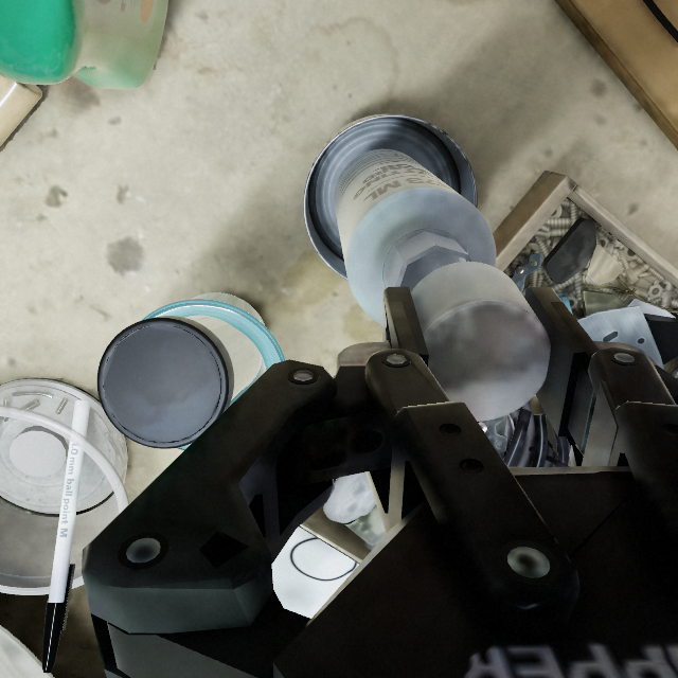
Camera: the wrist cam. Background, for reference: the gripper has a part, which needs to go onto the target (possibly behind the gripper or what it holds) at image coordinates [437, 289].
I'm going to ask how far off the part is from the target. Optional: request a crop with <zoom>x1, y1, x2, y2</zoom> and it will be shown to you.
<zoom>340, 200, 530, 390</zoom>
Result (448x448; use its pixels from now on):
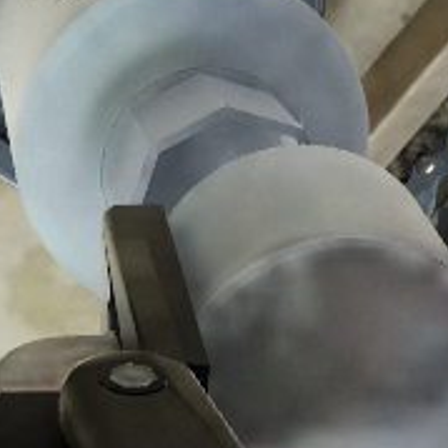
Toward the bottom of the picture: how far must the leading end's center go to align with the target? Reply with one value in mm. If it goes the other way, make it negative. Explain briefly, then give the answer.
Leading end at (289, 278), target at (229, 211)
Gap along the axis ≈ 23.1 mm
Pushed straight on, it lands at (250, 217)
Its miss has a component of 6.9 px toward the bottom of the picture
Scale that way ≈ 7.58 px/mm
Offset = 6.9 / 7.58 = 0.9 mm
=> -0.9
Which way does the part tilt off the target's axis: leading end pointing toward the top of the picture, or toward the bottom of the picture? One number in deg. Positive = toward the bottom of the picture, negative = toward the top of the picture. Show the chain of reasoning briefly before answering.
Leading end at (289, 278)
20 mm back along its center line: (325, 362)
If it were straight, that would be at (331, 345)
The difference has a component of 18.0 px toward the bottom of the picture
At about 9.19 px/mm, that's 18.0 / 9.19 = 2.0 mm
Its back end leans asin(2.0 / 20) = 6° that way, so its leading end points toward the top of the picture
=> -6
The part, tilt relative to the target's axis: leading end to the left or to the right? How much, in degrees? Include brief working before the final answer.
Leading end at (289, 278)
20 mm back along its center line: (325, 362)
If it were straight, that would be at (331, 345)
The difference has a component of 4.9 px to the left
At about 9.82 px/mm, that's 4.9 / 9.82 = 0.5 mm
Its back end leans asin(0.5 / 20) = 1° that way, so its leading end points to the right
=> right, 1°
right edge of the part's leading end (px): (432, 278)
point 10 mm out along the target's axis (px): (244, 235)
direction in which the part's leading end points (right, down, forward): [-0.01, -0.45, 0.89]
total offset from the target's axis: 2.8 mm
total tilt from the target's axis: 6°
